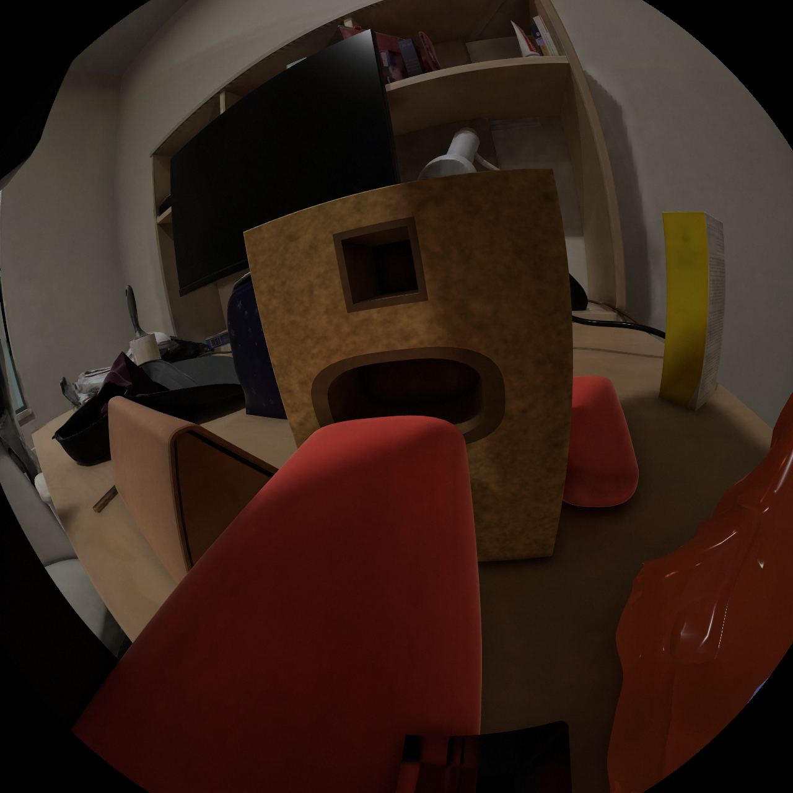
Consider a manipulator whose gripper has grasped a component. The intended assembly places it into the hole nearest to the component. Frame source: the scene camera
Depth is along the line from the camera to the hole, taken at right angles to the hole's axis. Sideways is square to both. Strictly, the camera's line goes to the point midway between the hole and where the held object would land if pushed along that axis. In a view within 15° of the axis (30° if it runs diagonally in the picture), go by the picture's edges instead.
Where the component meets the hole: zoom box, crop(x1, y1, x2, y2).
crop(200, 290, 630, 720)
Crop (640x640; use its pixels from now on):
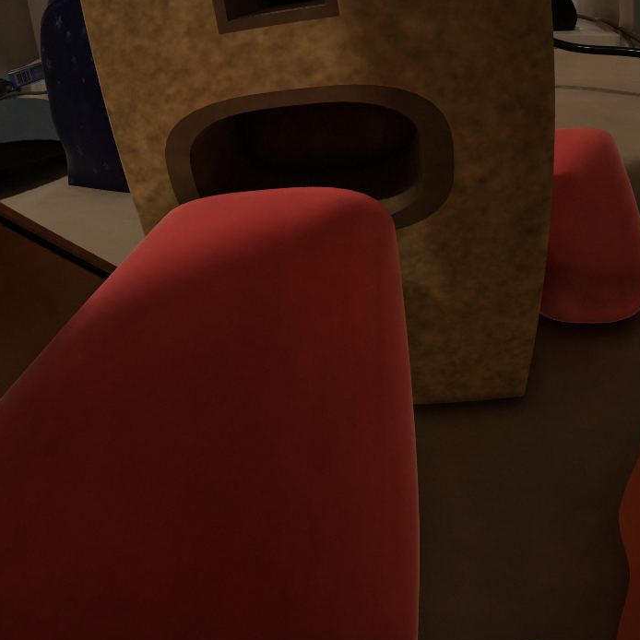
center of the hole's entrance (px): [302, 169]
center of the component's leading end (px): [272, 251]
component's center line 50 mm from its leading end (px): [166, 522]
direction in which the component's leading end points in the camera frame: [0.14, -0.30, 0.94]
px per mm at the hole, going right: 5.8
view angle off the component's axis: 30 degrees

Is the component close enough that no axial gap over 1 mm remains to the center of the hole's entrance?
no
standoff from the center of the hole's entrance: 10 mm
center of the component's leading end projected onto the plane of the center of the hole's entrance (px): [284, 222]
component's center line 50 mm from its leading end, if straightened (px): [148, 535]
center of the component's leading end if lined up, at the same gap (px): [291, 194]

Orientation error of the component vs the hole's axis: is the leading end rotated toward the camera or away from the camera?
away

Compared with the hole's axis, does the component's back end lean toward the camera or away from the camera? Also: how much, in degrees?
toward, 6 degrees

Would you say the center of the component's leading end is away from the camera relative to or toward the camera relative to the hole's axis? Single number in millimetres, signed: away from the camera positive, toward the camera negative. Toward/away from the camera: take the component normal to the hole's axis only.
11

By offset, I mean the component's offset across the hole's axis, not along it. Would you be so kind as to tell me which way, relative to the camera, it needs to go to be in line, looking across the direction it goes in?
Toward the camera

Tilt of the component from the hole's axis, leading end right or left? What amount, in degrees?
left, 1 degree

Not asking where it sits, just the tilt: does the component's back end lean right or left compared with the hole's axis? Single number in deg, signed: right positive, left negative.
1
